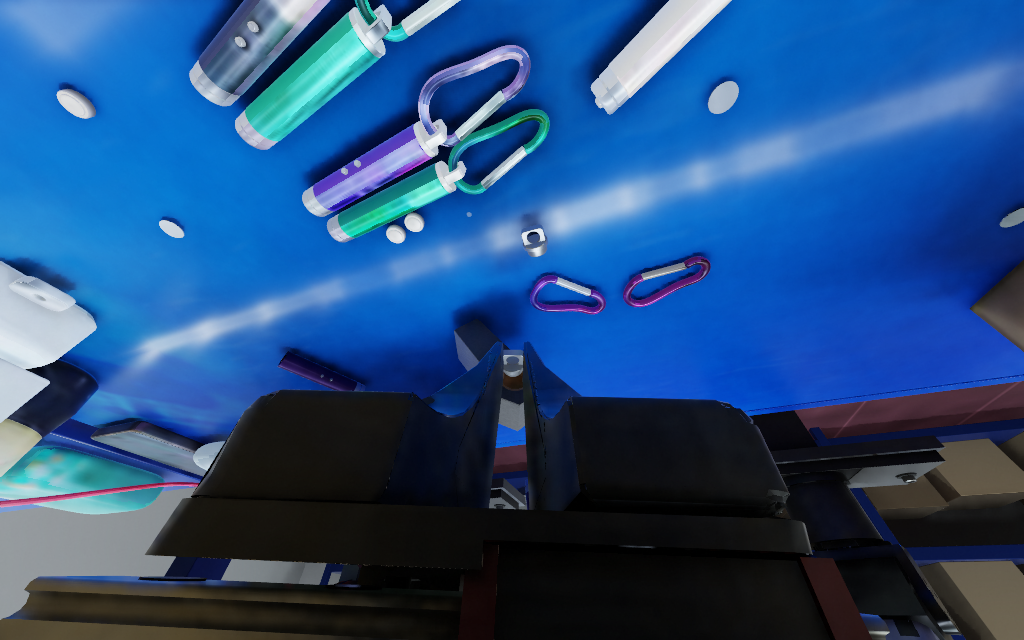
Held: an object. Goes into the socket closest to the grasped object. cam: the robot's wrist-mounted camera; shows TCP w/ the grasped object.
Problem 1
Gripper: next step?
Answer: Tilt the object's rear end 2° right, pivoting on its leading end. Shift the object 0.1 cm right and 0.4 cm away from the camera. Then push it straight in.
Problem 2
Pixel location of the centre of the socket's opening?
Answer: (514, 377)
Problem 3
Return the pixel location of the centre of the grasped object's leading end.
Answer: (512, 369)
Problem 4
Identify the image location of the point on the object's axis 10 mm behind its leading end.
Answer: (512, 356)
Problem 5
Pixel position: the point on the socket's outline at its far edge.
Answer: (515, 365)
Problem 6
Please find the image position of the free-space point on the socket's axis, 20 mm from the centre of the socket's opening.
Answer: (516, 354)
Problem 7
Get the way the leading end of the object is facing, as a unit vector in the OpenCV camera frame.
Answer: [0.01, 0.71, 0.71]
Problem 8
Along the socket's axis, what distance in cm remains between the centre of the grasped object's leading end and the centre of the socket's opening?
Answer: 1.3 cm
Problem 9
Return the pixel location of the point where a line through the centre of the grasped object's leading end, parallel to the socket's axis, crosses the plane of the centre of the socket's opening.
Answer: (512, 383)
